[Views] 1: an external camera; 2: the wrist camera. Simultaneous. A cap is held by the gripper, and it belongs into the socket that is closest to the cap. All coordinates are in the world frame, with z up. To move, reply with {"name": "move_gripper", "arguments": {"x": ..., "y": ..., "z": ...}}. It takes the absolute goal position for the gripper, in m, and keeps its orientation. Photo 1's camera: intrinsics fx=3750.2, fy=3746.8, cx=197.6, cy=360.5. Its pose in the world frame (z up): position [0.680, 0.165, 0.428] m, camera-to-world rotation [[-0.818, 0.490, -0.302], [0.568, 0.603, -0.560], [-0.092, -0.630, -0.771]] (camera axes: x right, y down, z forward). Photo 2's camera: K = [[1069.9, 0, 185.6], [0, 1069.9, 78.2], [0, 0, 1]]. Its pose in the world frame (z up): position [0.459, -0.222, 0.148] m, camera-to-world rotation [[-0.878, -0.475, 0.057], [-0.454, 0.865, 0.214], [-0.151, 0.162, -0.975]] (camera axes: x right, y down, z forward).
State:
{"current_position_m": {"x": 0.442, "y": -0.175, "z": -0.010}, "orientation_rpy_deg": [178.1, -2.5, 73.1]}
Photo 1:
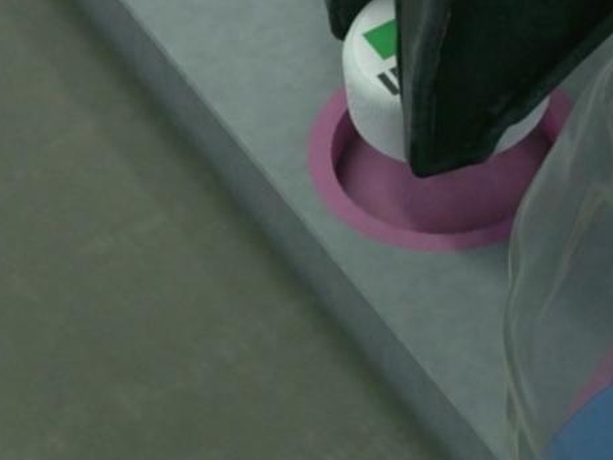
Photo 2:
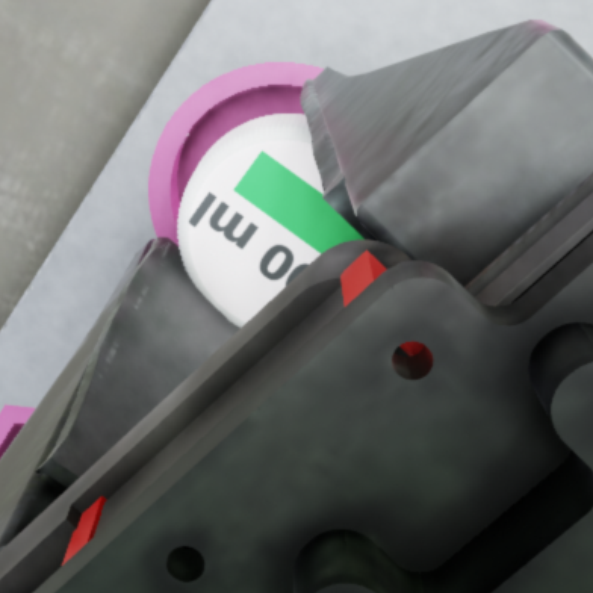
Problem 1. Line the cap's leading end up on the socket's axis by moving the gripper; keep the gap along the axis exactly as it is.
{"name": "move_gripper", "arguments": {"x": 0.444, "y": -0.174, "z": -0.010}}

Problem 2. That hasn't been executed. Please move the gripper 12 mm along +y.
{"name": "move_gripper", "arguments": {"x": 0.442, "y": -0.163, "z": -0.010}}

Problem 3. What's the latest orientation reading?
[178.1, -2.5, 73.1]
